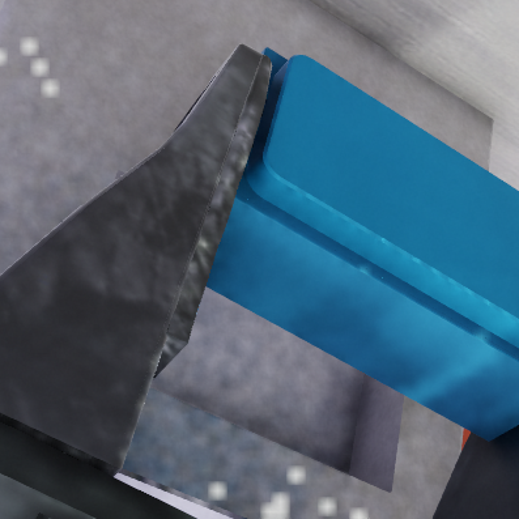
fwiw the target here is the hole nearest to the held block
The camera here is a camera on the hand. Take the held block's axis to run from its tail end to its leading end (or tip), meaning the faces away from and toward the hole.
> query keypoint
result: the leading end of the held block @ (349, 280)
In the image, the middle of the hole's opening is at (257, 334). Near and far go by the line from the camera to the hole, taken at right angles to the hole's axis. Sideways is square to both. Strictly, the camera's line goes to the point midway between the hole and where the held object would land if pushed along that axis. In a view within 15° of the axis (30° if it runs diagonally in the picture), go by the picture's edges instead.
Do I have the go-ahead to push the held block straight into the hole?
Not yet. Swing the held block's tail end 8.0° down in the image and 3.7° closer to the camera, pivoting on its leading end. Twist it 5.6° counterclockwise, as seen from its tail end. Move the held block 2 mm closer to the camera. Then guide it straight in.

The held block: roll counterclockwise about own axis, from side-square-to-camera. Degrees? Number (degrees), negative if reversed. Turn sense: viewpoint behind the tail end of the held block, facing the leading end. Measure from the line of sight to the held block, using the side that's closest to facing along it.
29.0
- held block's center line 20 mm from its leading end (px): (425, 217)
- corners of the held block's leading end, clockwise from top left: (205, 117), (505, 297), (495, 446), (155, 260)
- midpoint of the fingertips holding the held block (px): (387, 214)
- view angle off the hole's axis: 38.5°
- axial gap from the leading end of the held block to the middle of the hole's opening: 25 mm
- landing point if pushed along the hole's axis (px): (265, 327)
